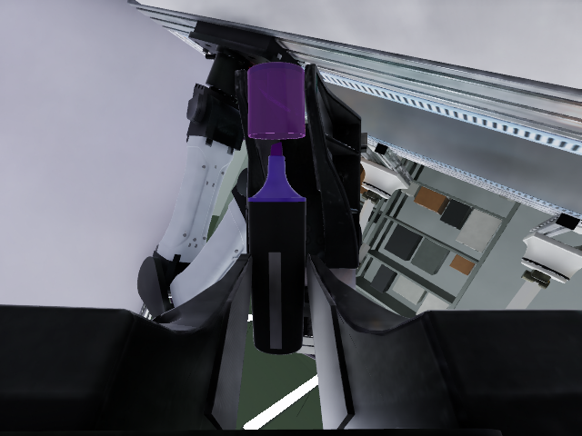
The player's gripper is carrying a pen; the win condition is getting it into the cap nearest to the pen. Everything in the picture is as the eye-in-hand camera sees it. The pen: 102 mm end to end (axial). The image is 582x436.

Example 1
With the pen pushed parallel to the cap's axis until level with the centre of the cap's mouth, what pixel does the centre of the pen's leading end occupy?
x=276, y=135
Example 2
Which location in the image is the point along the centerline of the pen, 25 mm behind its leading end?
x=277, y=195
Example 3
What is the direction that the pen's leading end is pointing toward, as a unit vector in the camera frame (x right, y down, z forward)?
[0.00, -1.00, -0.09]
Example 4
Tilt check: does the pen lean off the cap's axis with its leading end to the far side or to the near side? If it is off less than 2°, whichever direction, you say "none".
none
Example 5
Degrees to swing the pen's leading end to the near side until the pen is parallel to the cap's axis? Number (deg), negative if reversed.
-0.9
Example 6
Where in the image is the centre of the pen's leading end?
x=276, y=142
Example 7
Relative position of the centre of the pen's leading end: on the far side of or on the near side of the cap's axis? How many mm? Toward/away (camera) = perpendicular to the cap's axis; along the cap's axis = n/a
Hard to tell from this view: somewhere between 7 mm to the near side and 4 mm to the far side. I'd look again from closer, or from another side.
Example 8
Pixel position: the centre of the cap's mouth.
x=276, y=136
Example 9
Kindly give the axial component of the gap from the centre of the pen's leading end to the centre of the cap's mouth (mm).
3
